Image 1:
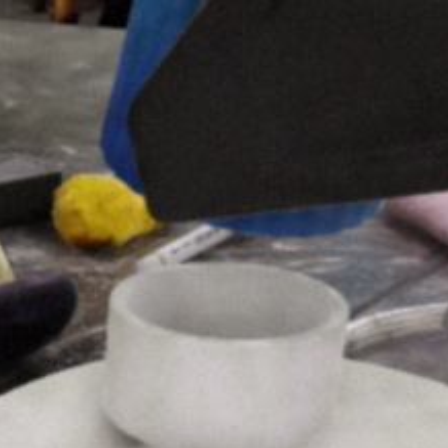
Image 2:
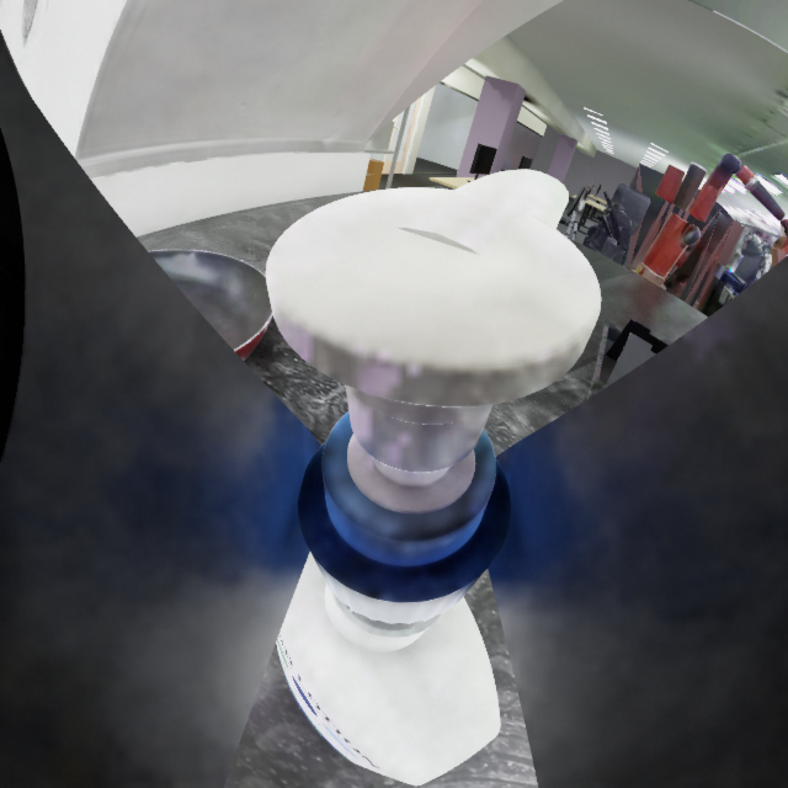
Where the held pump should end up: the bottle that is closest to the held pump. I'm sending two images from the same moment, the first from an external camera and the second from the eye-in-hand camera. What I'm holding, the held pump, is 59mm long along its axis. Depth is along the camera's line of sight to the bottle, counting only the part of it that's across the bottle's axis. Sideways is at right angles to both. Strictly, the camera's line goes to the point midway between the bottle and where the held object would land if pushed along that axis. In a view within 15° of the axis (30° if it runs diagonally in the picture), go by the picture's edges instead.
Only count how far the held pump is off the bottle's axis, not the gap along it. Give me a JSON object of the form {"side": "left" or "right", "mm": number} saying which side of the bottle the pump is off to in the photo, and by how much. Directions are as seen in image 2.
{"side": "left", "mm": 1.7}
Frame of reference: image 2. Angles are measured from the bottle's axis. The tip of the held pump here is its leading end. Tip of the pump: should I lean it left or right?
Left.
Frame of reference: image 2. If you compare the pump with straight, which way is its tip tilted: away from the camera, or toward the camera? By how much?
Away from the camera, 13 degrees
